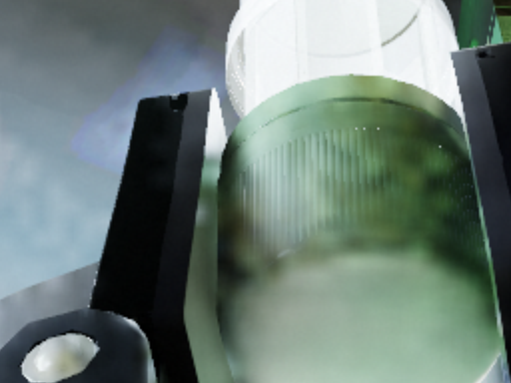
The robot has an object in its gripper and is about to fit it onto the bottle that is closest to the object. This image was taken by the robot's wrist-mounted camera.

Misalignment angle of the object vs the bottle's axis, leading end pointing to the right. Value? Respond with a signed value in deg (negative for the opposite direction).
0
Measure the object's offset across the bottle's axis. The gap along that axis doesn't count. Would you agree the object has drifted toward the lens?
No
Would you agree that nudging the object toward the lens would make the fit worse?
No
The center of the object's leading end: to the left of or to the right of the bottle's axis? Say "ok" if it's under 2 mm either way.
ok
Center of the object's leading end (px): (349, 172)
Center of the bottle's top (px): (349, 148)
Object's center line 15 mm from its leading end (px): (358, 295)
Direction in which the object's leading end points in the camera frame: [-0.04, -0.54, 0.84]
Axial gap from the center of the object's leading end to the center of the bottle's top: 1 mm
